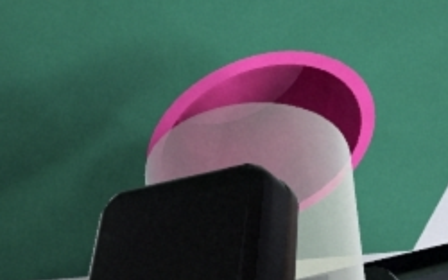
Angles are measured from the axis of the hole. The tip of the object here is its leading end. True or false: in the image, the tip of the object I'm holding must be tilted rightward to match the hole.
False

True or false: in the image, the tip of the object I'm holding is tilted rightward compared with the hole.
True

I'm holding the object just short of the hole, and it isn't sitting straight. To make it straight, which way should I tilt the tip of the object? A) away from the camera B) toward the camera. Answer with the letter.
A

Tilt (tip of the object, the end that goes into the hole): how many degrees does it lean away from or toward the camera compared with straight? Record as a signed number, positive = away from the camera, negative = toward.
-5.0°

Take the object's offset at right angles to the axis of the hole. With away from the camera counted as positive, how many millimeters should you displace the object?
3.2 mm

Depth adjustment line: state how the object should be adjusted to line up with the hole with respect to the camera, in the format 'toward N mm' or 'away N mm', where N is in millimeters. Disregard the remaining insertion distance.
away 3.2 mm

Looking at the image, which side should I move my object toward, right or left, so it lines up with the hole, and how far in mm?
Right, 3.0 mm
